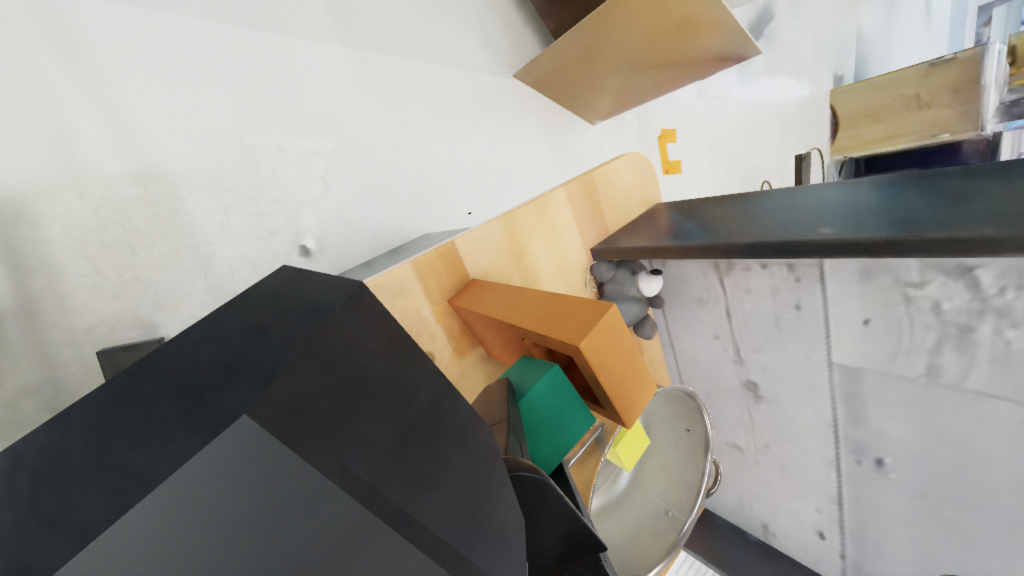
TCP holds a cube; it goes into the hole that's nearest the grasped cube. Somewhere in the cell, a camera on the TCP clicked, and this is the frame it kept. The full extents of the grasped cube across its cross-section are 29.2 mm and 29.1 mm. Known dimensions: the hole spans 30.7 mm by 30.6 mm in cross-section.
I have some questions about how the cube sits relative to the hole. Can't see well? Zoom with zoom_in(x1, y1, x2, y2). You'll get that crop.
zoom_in(480, 310, 630, 460)
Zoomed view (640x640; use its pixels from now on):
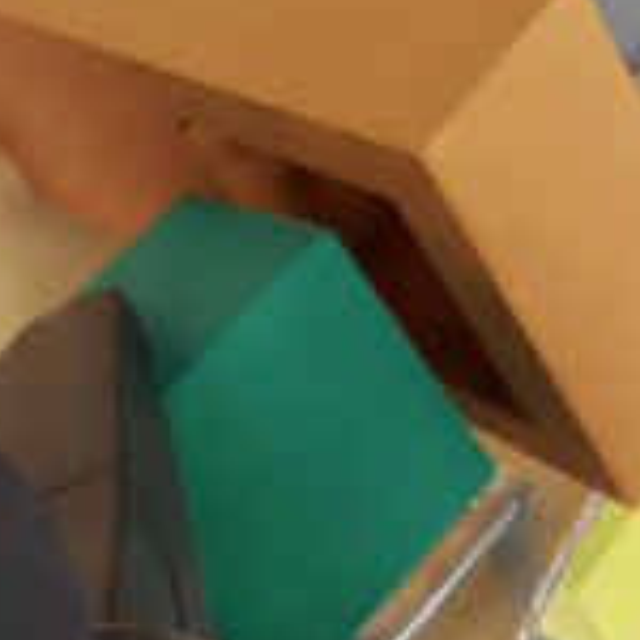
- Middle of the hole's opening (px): [348, 266]
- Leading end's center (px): [333, 319]
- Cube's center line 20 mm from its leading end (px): [187, 468]
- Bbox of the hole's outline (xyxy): [177, 117, 535, 428]
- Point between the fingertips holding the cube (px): [150, 419]
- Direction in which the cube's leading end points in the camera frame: [0.72, -0.59, 0.36]
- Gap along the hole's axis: 3 mm
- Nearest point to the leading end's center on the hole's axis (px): [328, 289]
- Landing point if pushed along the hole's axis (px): [352, 296]

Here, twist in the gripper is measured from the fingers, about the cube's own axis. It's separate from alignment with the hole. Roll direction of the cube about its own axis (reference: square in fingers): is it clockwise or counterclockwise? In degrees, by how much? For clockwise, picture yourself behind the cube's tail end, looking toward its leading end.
Counterclockwise, 10°

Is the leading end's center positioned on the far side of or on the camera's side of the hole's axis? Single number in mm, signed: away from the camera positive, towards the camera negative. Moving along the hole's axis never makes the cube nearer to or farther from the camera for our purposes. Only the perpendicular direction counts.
+7

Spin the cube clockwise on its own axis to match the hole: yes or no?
Yes

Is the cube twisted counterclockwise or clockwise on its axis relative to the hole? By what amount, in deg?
Counterclockwise, 13°

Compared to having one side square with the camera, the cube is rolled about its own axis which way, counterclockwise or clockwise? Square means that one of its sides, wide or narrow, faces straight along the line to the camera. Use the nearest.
Clockwise

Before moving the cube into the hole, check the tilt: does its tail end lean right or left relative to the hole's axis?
Left

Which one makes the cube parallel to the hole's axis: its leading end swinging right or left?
Left

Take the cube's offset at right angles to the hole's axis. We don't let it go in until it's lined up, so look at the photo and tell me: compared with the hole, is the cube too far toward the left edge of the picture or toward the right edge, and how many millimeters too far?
Toward the right edge, 2 mm

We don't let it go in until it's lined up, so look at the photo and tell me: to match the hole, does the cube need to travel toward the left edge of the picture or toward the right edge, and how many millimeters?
Toward the left edge, 2 mm

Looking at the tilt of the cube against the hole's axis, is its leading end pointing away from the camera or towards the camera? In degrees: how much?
Away, 1°
